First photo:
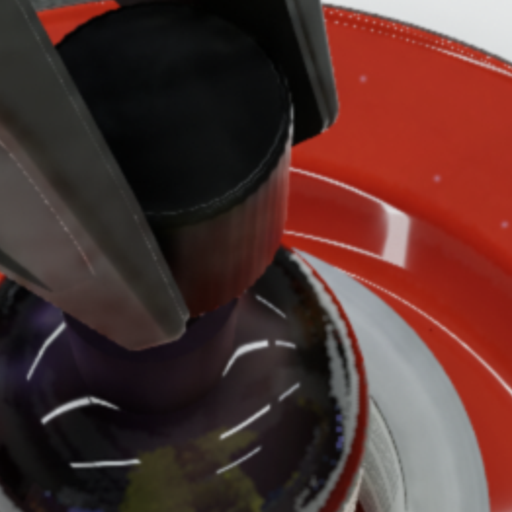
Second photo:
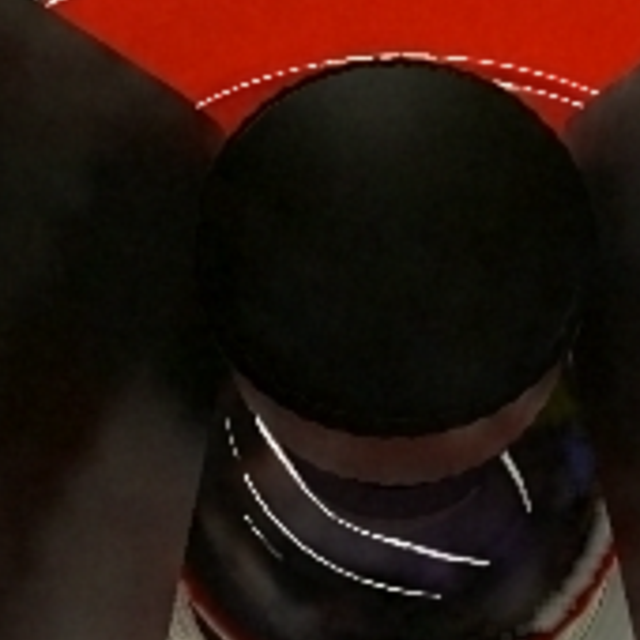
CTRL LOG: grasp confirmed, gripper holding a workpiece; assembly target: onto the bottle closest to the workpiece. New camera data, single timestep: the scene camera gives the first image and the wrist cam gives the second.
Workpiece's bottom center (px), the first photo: (161, 210)
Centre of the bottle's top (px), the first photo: (147, 276)
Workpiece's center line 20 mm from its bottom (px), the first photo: (158, 110)
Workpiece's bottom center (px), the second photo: (396, 317)
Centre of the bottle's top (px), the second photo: (394, 402)
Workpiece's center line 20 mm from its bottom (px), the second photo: (396, 231)
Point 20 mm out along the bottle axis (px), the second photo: (397, 349)
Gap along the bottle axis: 19.2 mm
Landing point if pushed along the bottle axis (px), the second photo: (394, 373)
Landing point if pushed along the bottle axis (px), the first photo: (166, 287)

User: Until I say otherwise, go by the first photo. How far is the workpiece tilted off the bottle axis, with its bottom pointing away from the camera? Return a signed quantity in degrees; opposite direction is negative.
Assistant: 0

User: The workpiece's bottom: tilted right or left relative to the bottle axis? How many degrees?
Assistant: Left, 1°

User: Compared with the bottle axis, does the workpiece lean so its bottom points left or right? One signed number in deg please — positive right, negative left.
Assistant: -1

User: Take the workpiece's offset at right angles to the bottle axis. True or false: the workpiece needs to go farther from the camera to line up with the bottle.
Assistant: True

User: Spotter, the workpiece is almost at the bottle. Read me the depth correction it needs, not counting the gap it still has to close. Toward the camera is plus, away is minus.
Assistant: -1.7 mm

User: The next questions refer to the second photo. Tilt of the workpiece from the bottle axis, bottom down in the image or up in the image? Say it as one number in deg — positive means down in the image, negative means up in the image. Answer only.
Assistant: 0
